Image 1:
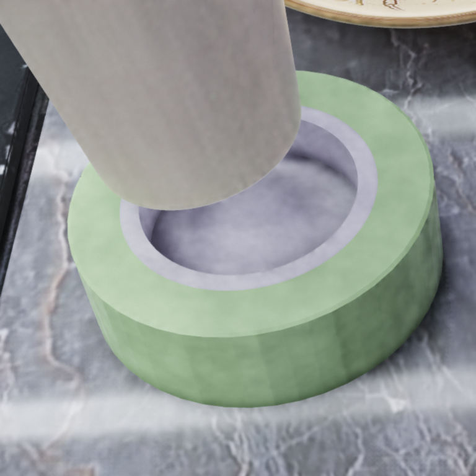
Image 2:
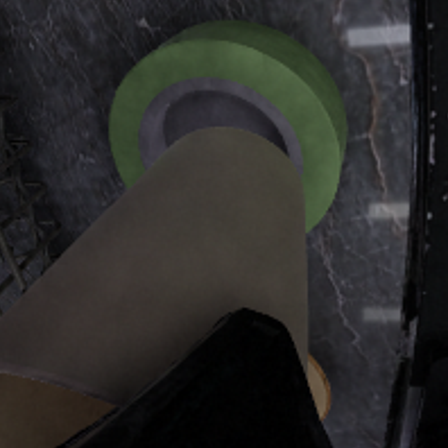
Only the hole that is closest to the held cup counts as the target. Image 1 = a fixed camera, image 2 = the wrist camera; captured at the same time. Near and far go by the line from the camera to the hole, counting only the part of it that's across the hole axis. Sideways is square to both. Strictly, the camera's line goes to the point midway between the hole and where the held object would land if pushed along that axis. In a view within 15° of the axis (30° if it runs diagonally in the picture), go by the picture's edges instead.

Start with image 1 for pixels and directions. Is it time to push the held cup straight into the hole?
No. Tilt the held cup's back end 5 degrees right, pivoting on its leading end. Shift the held cup 9.3 mm right and 7.6 mm toward the camera. Then slide it straight in.
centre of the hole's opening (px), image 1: (247, 191)
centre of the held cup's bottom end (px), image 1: (199, 137)
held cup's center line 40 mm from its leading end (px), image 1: (158, 29)
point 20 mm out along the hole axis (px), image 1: (234, 141)
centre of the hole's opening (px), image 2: (216, 158)
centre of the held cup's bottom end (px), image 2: (229, 190)
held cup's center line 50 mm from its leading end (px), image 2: (197, 272)
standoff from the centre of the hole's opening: 18.0 mm
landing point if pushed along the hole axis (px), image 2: (242, 168)
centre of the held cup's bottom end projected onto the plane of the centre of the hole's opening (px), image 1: (211, 182)
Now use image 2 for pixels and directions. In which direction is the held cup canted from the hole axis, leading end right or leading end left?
left
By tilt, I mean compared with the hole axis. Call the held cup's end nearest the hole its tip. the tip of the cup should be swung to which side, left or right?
right
